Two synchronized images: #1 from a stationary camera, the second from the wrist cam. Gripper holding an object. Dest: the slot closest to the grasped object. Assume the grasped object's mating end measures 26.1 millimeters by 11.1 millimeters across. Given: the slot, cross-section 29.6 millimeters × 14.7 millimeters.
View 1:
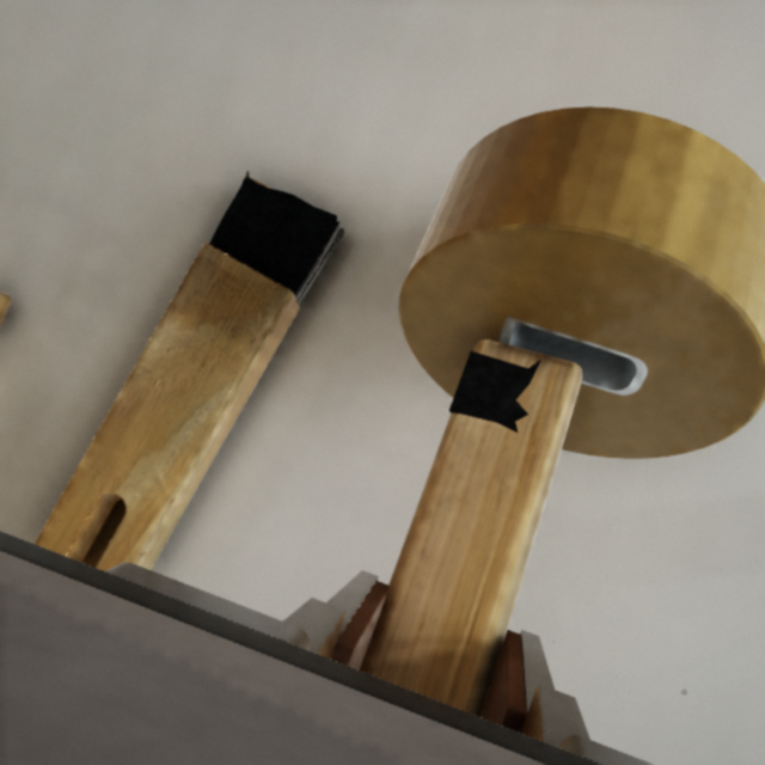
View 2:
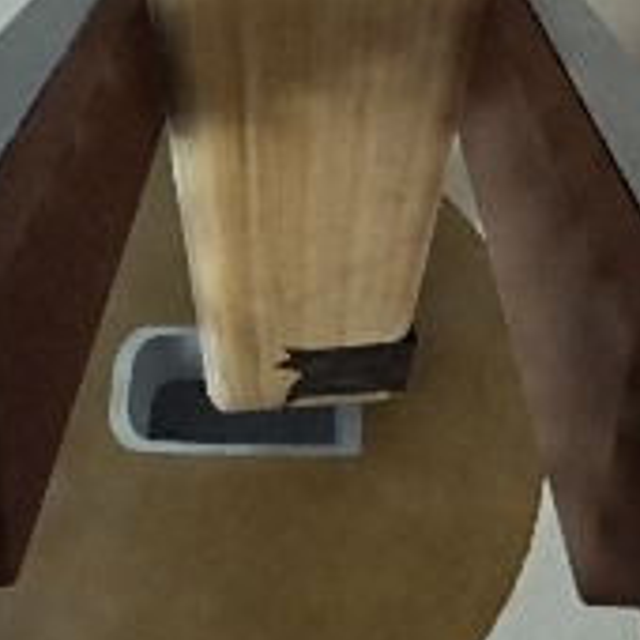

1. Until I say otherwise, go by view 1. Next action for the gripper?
Tilt the object's back end 6° towards the camera, pivoting on its leading end. Twist it 5° clockwise, as seen from its back end. Shift the object 9 mm right. Then guide it straight in.
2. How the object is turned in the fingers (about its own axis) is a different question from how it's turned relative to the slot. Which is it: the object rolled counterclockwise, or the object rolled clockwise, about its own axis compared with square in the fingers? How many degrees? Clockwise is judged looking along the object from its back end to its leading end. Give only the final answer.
6° counterclockwise
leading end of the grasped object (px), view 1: (529, 358)
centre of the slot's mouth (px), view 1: (570, 359)
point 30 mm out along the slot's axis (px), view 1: (537, 467)
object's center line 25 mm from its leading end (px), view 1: (498, 452)
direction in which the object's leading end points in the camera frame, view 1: [0.34, -0.85, 0.40]
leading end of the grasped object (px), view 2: (302, 371)
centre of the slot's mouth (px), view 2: (236, 386)
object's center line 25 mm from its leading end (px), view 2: (305, 290)
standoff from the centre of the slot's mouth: 2 mm
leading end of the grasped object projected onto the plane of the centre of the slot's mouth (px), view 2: (302, 376)
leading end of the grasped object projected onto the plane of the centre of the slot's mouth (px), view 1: (532, 350)
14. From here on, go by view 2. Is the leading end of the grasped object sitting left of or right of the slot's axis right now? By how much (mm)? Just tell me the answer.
9 mm right
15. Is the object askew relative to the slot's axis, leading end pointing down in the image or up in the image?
down
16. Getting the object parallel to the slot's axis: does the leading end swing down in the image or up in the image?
up
